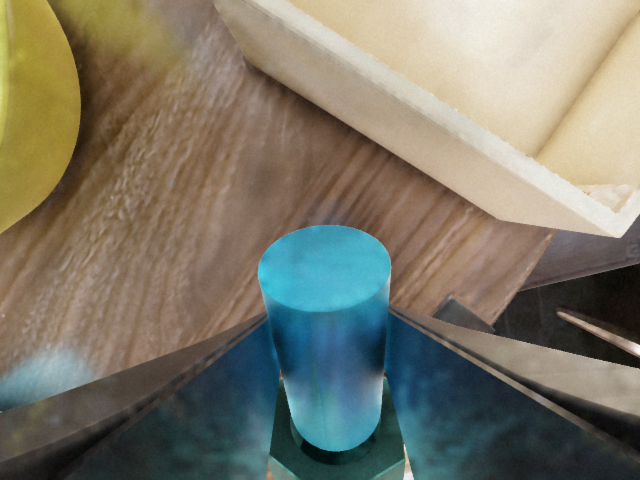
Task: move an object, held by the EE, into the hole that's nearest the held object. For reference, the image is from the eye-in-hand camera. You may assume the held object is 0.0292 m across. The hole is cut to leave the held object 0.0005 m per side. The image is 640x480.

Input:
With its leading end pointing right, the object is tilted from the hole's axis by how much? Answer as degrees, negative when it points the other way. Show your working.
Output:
Leading end at (335, 402)
50 mm back along its center line: (326, 291)
If it were straight, that would be at (323, 285)
The difference has a component of 2.4 px right
At about 4.16 px/mm, that's 2.4 / 4.16 = 0.6 mm
Its rear end leans asin(0.6 / 50) = 1° that way, so its leading end points left
So: -1
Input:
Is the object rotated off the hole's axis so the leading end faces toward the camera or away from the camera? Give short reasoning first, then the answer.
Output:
If it were straight, the object would be seen about 31° from end-on
It's seen about 28° from end-on
Its rear end leans 31 - 28 = 3° toward the camera, so its leading end points away from the camera
So: away
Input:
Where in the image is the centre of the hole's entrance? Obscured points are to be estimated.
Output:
(334, 414)
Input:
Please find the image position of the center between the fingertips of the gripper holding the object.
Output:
(325, 318)
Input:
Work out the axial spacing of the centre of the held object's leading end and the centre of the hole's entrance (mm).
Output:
6.7 mm
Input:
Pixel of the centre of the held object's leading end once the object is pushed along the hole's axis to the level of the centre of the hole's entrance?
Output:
(336, 414)
